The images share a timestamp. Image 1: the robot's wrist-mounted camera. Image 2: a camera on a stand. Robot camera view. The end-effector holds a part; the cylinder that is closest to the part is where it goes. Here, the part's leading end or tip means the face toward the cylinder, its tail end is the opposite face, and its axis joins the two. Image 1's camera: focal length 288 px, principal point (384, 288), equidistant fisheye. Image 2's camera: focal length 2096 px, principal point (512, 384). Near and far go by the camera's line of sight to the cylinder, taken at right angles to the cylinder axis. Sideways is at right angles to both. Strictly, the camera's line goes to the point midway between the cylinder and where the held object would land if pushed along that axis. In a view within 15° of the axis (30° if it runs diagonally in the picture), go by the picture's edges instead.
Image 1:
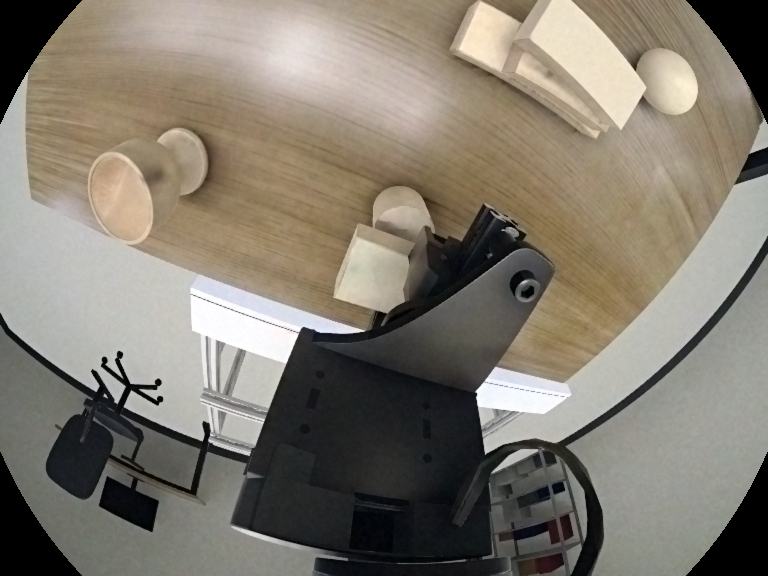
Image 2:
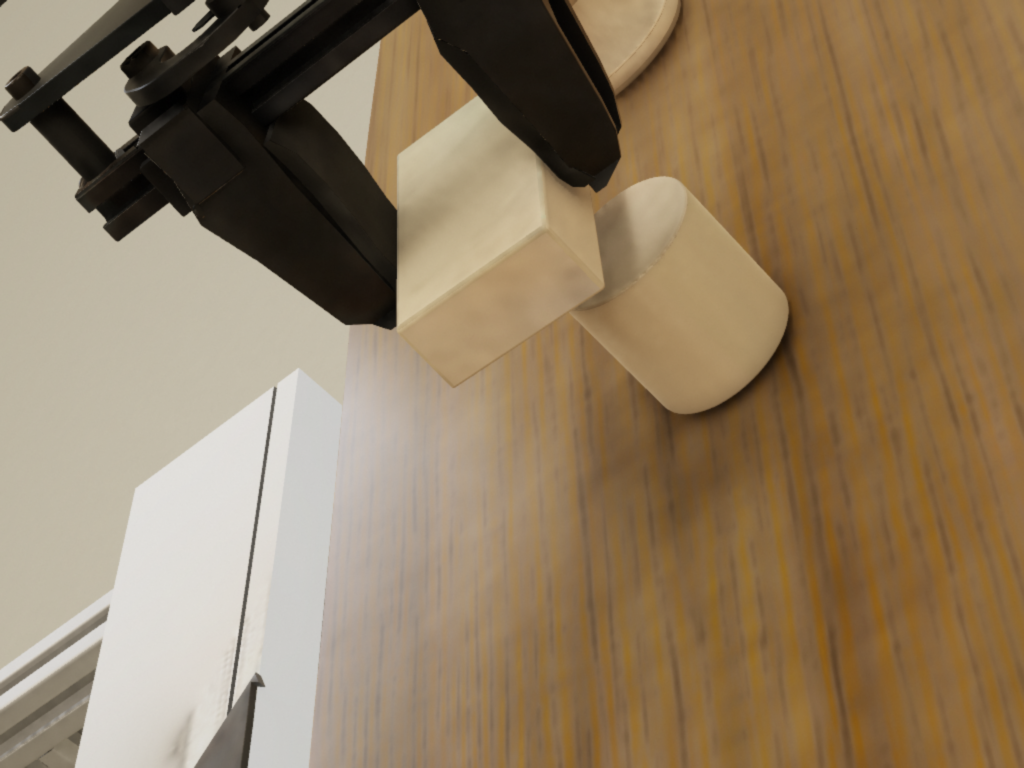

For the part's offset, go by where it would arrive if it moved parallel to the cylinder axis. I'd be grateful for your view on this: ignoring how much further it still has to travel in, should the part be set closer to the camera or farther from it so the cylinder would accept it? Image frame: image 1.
closer

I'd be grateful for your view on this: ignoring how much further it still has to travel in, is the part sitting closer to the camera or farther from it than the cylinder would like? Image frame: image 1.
farther

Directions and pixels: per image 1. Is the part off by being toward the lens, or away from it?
Away from the lens, 12.5 mm.

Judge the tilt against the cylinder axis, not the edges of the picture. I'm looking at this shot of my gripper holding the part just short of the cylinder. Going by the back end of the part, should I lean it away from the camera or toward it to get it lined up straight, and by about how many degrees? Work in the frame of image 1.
Away from the camera, 3°

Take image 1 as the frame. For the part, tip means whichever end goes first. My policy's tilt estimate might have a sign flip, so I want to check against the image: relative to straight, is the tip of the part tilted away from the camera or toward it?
The tip is tilted away from the camera.

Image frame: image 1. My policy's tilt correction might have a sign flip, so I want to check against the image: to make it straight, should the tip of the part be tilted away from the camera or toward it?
The tip should be tilted toward the camera.
